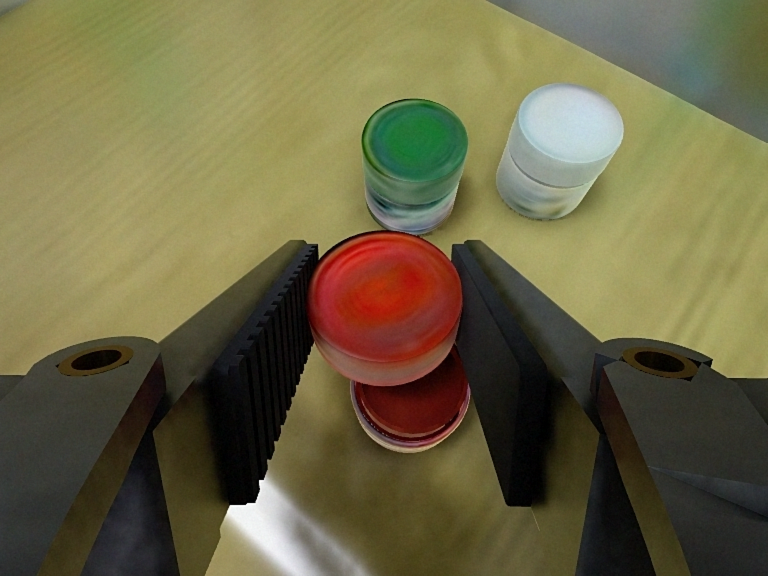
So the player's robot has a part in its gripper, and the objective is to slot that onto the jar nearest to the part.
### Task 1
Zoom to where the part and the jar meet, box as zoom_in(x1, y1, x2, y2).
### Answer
zoom_in(240, 180, 500, 440)
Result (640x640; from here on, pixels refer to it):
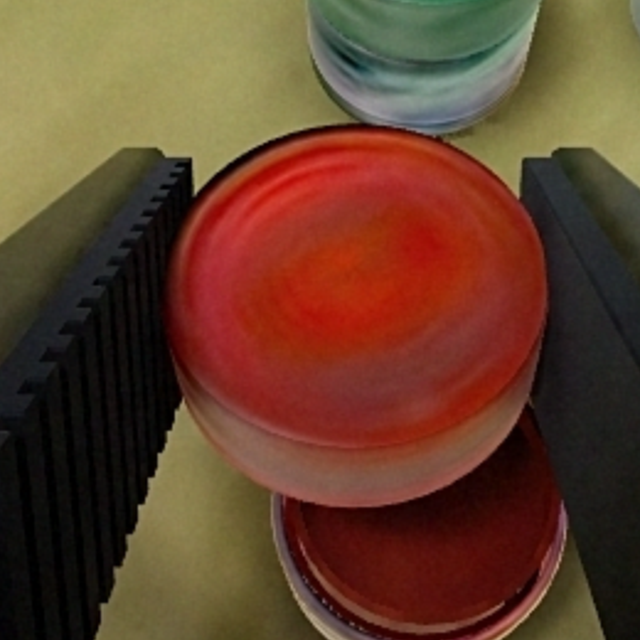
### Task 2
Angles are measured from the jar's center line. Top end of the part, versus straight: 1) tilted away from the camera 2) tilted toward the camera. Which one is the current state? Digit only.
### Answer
1
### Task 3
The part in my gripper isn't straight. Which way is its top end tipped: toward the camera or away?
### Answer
Away from the camera.
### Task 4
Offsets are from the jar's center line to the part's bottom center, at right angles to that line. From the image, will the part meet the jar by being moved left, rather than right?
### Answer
No
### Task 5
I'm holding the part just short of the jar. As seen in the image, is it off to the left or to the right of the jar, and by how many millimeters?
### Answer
To the left, 8.2 mm
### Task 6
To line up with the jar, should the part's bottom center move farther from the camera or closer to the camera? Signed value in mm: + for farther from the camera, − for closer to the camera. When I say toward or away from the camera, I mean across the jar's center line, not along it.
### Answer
-9.3
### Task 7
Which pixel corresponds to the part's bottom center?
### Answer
(355, 338)
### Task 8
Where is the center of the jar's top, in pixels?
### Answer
(424, 482)
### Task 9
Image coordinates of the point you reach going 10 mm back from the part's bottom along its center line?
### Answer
(354, 280)
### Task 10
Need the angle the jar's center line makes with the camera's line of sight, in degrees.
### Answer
13.0
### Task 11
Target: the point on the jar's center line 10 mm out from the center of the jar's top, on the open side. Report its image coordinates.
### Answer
(430, 458)
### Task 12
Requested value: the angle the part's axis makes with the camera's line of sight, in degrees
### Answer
29.8
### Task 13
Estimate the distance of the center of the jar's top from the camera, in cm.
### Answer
11.8 cm
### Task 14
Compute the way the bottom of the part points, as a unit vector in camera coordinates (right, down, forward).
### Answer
[0.01, 0.55, 0.83]
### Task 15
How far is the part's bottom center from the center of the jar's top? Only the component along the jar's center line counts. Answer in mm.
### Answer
Can't tell exactly from nearly end-on: about 12 to 25 mm. A side view would settle it.
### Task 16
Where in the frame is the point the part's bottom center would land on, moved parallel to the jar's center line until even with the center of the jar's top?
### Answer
(355, 386)
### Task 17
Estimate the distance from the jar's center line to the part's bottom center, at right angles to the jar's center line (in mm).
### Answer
12.4
